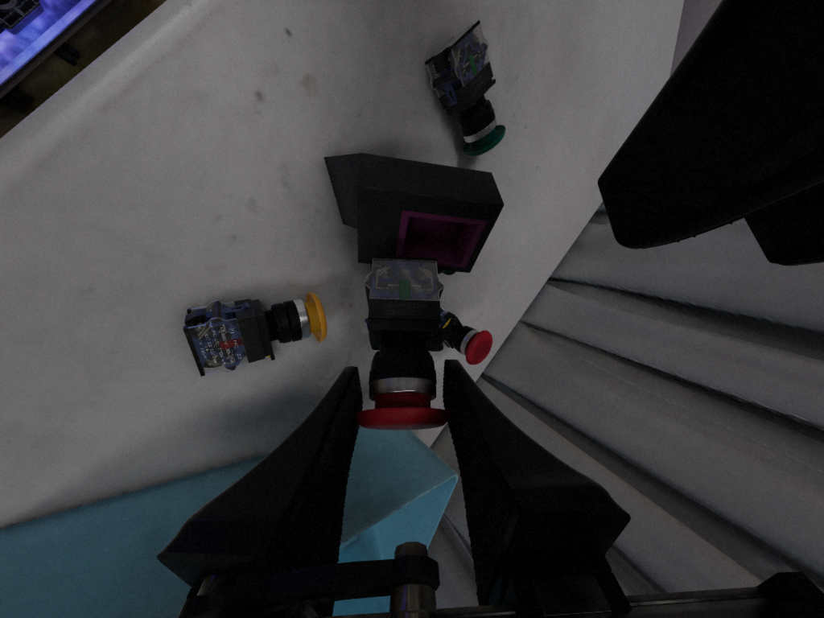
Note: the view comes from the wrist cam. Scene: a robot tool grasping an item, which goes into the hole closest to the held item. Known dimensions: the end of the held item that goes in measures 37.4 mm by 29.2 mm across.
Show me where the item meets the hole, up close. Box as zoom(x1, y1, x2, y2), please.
zoom(240, 210, 580, 550)
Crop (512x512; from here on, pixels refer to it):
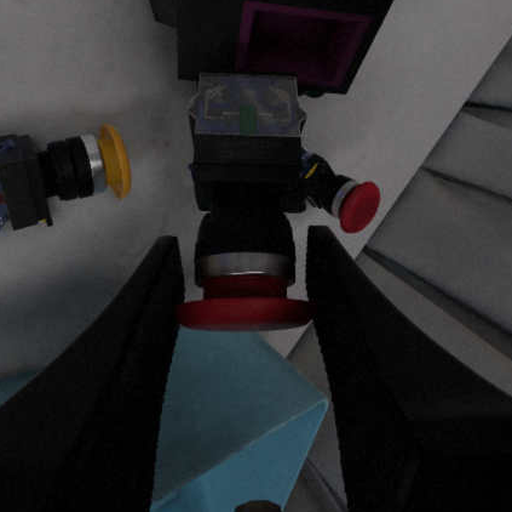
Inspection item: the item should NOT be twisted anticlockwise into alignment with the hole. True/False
True
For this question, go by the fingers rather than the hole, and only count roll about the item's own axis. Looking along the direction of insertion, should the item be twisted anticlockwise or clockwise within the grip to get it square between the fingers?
anticlockwise
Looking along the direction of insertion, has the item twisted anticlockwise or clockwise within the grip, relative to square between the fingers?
clockwise
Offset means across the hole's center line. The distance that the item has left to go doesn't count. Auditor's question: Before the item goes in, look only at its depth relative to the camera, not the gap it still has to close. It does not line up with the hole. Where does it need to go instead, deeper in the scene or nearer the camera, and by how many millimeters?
Nearer the camera, 1 mm
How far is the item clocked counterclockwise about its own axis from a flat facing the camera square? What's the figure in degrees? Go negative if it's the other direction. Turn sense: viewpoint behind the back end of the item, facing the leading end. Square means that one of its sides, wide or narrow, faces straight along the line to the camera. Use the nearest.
-2
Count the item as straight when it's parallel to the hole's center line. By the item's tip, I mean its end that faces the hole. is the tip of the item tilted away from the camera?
no
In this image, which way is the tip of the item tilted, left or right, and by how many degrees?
Right, 2 degrees
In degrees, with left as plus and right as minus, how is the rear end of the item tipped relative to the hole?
+2°
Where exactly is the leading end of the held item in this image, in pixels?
x=246, y=96
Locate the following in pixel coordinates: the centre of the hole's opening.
x=297, y=49
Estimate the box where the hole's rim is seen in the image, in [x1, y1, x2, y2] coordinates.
[243, 9, 359, 81]
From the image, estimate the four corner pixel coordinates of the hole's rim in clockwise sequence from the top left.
x=254, y=9, x=359, y=22, x=333, y=81, x=243, y=72
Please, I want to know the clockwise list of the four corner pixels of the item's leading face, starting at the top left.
x=198, y=67, x=298, y=72, x=285, y=119, x=203, y=116
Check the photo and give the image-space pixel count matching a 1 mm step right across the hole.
2.6
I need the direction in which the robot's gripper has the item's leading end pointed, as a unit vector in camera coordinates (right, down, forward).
[-0.01, -0.88, 0.47]
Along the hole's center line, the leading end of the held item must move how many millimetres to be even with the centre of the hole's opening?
21 mm
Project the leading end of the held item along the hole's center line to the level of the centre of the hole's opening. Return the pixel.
x=245, y=56
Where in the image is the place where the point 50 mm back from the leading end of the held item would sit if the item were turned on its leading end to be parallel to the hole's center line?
x=249, y=225
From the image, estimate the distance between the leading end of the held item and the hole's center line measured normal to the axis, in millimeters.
20 mm
